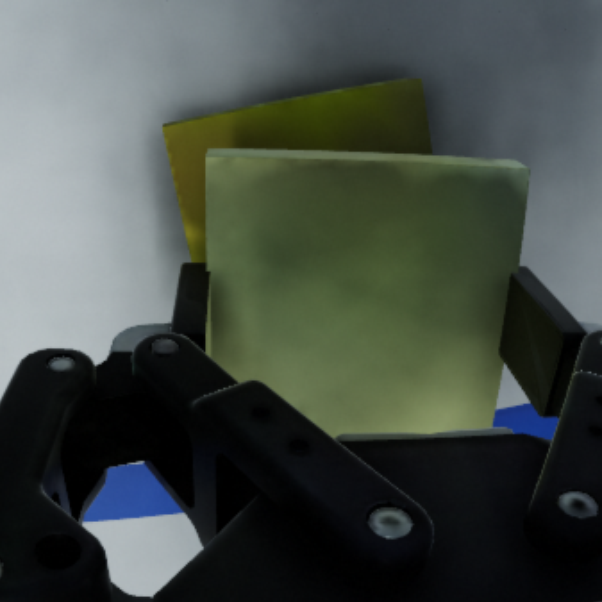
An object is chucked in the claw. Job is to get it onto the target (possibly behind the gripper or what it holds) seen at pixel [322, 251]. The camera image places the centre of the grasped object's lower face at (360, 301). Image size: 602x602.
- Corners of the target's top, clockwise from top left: (160, 125), (422, 76), (455, 358), (225, 414)
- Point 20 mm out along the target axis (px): (338, 270)
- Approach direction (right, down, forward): [-0.10, -0.29, 0.95]
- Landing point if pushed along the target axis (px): (332, 267)
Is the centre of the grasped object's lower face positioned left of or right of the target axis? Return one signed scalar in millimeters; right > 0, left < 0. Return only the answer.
3.2
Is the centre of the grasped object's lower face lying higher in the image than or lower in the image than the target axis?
Lower
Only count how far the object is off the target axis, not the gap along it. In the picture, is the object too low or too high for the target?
It's too low in the picture.
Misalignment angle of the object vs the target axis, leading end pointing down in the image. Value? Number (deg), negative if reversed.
-3
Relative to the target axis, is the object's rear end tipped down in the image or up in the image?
Down
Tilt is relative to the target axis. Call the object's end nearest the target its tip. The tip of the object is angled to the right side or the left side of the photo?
It is angled to the right side.
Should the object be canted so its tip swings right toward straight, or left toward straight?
Left
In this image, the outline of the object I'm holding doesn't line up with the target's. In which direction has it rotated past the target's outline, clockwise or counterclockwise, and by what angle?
Clockwise, 12°.
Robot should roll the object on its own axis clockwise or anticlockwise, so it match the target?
anticlockwise
